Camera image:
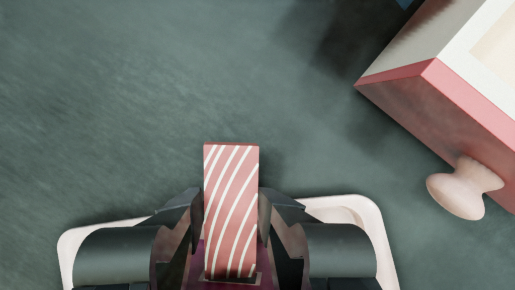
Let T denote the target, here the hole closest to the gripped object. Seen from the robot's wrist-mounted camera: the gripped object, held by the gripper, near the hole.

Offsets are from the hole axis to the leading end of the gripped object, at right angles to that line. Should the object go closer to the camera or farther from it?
Closer

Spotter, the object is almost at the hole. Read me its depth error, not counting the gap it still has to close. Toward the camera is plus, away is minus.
-3 mm

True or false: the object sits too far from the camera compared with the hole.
True

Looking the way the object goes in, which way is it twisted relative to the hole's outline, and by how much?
Counterclockwise, 13°
